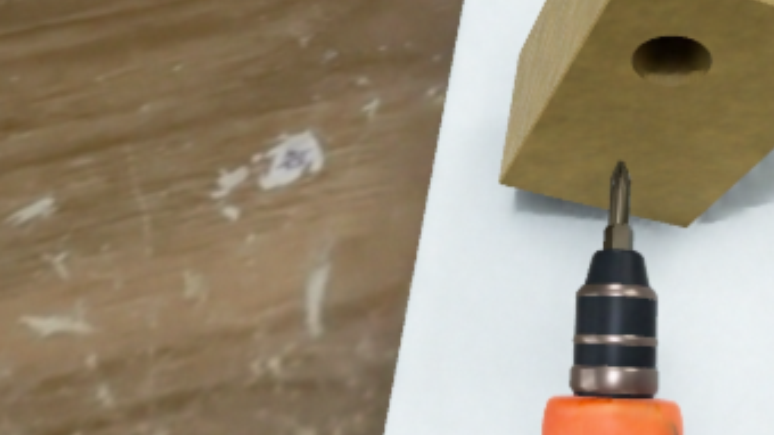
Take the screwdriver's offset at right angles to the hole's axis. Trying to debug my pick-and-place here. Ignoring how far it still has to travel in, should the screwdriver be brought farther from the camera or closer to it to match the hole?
Closer
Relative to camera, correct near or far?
Near
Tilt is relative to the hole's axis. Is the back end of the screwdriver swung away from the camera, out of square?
Yes
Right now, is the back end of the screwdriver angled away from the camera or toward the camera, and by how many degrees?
Away from the camera, 16.8 degrees
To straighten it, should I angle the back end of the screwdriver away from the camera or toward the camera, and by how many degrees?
Toward the camera, 16.8 degrees
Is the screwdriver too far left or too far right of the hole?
left
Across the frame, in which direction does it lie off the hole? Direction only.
left
